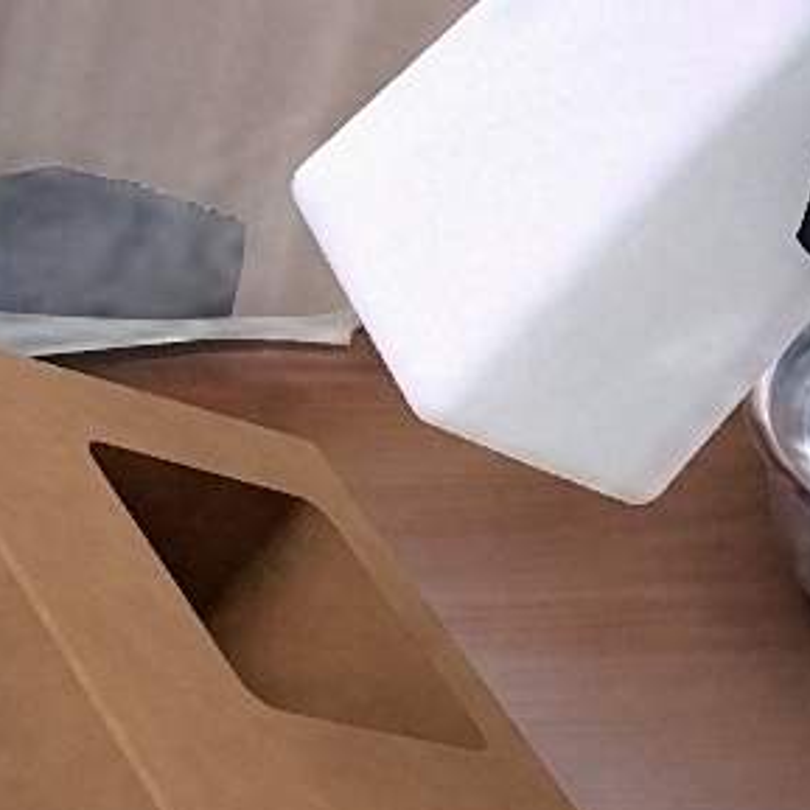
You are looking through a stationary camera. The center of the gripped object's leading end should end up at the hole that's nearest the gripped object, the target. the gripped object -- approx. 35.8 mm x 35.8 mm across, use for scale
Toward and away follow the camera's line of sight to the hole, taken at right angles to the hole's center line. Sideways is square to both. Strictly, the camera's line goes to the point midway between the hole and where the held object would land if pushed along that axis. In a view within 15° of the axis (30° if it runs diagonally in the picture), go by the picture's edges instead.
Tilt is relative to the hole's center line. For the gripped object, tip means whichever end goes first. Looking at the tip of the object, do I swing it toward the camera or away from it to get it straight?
Toward
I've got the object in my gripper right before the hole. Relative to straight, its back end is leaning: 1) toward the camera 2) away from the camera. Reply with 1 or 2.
1
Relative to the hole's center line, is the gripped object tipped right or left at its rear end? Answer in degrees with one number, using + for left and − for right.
-3
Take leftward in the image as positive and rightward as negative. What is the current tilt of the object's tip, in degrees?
3°
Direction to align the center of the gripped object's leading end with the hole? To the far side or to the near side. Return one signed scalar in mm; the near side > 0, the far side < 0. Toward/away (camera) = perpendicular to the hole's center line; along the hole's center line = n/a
6.0
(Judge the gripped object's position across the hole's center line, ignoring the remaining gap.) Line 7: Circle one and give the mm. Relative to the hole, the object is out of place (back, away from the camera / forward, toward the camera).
Back, away from the camera, 6.0 mm
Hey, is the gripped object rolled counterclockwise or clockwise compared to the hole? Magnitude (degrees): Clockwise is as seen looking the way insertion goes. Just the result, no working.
Clockwise, 6 degrees
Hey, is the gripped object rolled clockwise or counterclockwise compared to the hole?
Clockwise
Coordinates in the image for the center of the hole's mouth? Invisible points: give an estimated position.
(289, 596)
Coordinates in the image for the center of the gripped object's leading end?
(458, 353)
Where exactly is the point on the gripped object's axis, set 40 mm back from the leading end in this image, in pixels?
(742, 58)
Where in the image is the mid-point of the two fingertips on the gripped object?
(751, 39)
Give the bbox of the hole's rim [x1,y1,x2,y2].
[77, 435, 499, 756]
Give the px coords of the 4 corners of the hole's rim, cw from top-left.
(77, 435), (318, 501), (499, 756), (256, 706)
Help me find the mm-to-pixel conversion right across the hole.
10.0
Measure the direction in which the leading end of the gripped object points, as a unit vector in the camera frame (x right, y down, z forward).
[-0.61, 0.66, 0.44]
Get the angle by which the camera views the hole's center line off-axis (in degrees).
68 degrees
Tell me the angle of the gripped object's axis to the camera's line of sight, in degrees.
71 degrees
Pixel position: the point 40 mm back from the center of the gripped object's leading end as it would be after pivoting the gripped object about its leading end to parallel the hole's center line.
(727, 41)
